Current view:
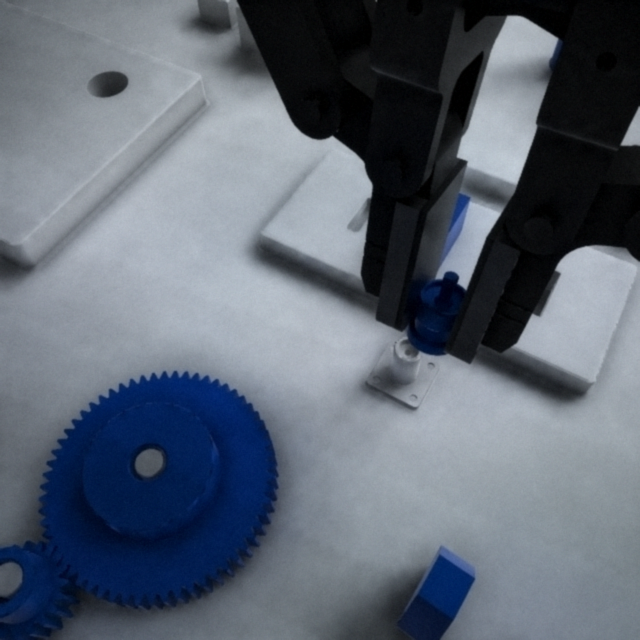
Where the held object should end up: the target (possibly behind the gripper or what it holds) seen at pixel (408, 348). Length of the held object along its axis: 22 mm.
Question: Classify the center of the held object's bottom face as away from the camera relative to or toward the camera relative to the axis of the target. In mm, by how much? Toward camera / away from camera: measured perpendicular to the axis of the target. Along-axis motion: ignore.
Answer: Toward, 3.8 mm

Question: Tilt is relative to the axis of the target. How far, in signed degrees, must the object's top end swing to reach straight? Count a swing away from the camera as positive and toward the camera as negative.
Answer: -10.2°

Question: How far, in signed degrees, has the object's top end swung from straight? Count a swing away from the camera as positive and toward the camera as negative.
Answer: +10.2°

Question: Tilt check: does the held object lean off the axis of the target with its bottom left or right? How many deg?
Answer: Left, 2.1 degrees

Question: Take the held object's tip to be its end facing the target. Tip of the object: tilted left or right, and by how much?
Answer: Left by 2.1°

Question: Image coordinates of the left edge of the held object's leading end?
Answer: [406, 329]

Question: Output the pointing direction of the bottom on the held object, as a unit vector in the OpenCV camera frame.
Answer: [-0.06, 0.66, 0.75]

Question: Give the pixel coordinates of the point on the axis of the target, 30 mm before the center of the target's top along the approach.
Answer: [421, 287]

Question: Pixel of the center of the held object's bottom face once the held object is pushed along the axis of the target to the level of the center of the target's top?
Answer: [424, 364]

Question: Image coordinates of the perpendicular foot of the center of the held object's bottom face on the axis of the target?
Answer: [414, 319]

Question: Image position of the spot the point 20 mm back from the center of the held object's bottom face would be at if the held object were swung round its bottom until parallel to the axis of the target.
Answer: [444, 291]
